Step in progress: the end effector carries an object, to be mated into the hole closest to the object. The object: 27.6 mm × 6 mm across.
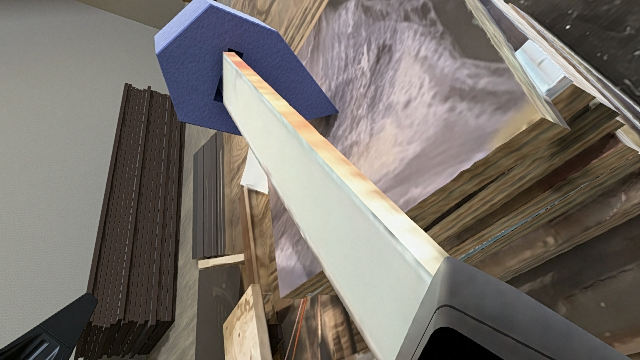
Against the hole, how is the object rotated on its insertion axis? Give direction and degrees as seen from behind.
Anticlockwise 16°
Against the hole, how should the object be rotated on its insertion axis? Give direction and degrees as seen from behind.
Clockwise 16°
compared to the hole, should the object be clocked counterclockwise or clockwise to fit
clockwise
